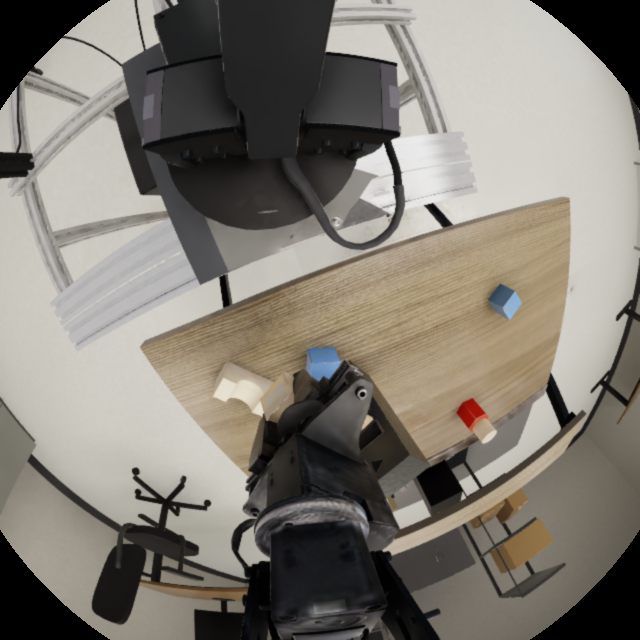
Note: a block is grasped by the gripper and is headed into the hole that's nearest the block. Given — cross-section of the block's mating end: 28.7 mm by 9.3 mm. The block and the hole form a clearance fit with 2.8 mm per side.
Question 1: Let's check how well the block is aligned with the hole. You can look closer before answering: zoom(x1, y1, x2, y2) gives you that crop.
zoom(240, 310, 400, 470)
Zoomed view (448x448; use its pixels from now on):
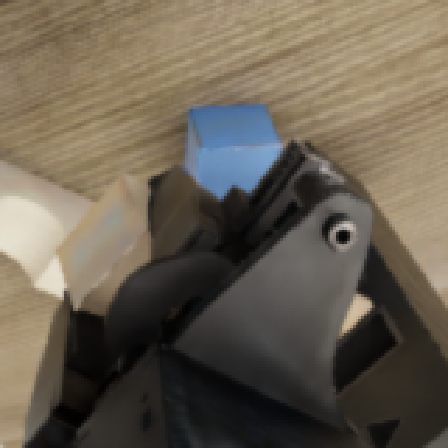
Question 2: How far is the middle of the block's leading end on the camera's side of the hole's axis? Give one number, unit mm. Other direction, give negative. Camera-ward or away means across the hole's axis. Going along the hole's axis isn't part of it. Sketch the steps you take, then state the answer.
Leading end at (340, 333), hole at (347, 362)
Gap along the axis ≈ 4.9 mm
Pushed straight in, it lands at (350, 339)
Its miss has a component of 9.1 px away from the camera
Scale that way ≈ 2.32 px/mm
Offset = 9.1 / 2.32 = 3.9 mm
Answer: -3.9
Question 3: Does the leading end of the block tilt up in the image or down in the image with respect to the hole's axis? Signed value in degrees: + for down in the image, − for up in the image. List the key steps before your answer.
Leading end at (340, 333)
50 mm back along its center line: (223, 293)
If it were straight, that would be at (226, 267)
The difference has a component of 23.2 px down in the image
At about 3.74 px/mm, that's 23.2 / 3.74 = 6.2 mm
Its tail end leans asin(6.2 / 50) = 7° that way, so its leading end points up in the image
Answer: -7
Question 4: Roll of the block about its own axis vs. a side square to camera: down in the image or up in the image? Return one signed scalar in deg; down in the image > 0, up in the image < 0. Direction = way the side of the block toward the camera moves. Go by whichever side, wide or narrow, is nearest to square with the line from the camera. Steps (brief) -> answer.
Across its leading end, its midline runs from (309, 363) to (372, 302)
Square to the camera, that would run from (324, 377) to (356, 290)
So it's rolled about 34° down in the image
Answer: 34
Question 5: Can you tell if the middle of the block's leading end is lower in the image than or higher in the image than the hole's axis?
Higher
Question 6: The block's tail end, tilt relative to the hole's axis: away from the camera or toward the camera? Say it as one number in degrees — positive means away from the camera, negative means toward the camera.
-5
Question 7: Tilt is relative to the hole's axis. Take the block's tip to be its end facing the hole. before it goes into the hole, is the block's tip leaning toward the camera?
no
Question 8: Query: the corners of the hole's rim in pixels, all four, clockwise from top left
(300, 378), (379, 311), (398, 343), (314, 412)
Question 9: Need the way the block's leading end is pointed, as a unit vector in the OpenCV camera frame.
[0.71, 0.48, 0.51]
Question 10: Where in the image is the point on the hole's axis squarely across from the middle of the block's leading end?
(337, 357)
